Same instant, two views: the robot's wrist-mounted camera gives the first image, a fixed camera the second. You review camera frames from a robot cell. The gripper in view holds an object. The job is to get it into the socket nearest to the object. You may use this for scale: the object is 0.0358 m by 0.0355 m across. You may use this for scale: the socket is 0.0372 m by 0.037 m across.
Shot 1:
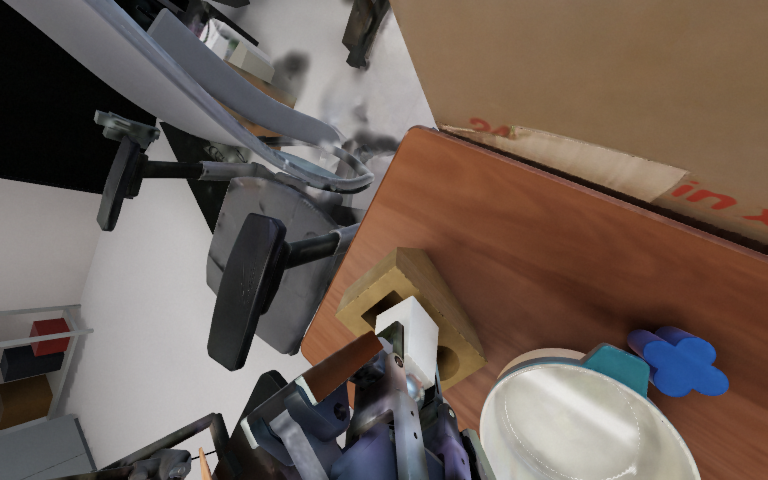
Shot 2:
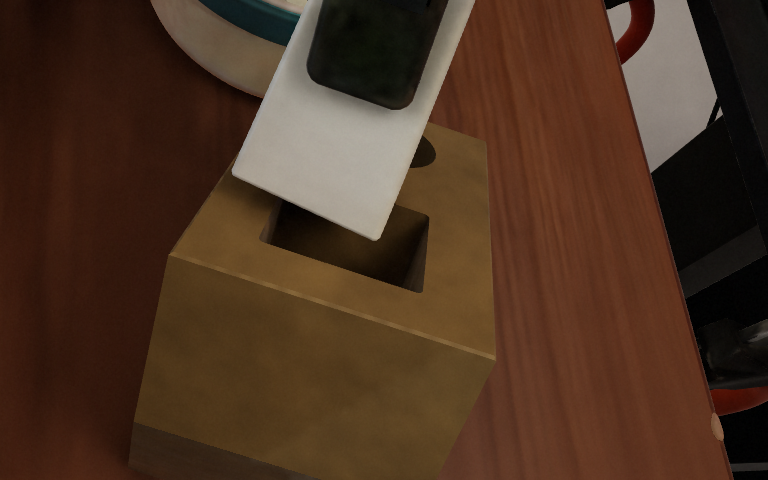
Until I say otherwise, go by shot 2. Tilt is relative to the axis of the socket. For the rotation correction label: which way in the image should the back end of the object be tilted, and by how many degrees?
Left, 4°

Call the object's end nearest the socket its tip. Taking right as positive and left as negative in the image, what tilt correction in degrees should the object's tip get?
4°

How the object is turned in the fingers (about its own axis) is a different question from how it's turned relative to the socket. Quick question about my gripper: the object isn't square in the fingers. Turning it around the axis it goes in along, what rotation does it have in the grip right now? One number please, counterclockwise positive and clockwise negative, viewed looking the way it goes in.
-5°

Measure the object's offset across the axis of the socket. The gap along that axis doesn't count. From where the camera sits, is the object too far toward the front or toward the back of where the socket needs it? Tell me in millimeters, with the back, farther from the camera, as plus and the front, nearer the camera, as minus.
+8 mm

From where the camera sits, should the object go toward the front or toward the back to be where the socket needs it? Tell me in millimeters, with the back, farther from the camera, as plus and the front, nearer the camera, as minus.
-8 mm

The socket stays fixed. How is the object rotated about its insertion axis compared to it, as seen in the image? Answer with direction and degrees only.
clockwise 6 degrees

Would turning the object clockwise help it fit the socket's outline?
No.

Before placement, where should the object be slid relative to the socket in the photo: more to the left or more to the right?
It should be slid more to the right.
